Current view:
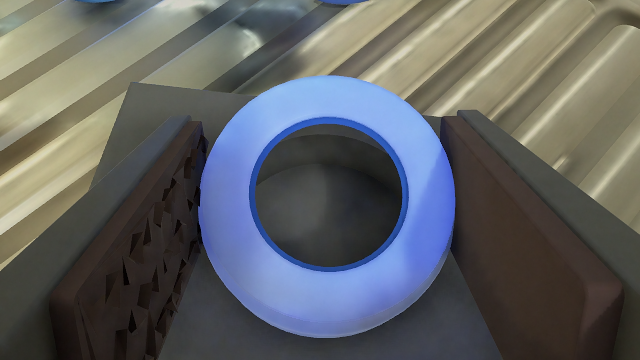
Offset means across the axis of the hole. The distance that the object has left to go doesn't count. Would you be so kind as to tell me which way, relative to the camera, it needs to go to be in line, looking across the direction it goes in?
Away from the camera
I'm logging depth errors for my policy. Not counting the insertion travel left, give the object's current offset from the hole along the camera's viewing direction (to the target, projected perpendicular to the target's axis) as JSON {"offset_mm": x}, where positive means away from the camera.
{"offset_mm": -2.7}
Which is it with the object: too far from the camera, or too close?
Too close to the camera, 2.7 mm.
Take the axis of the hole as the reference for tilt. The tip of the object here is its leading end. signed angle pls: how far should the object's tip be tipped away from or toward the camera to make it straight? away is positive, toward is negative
-15°
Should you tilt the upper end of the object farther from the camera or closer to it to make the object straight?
farther
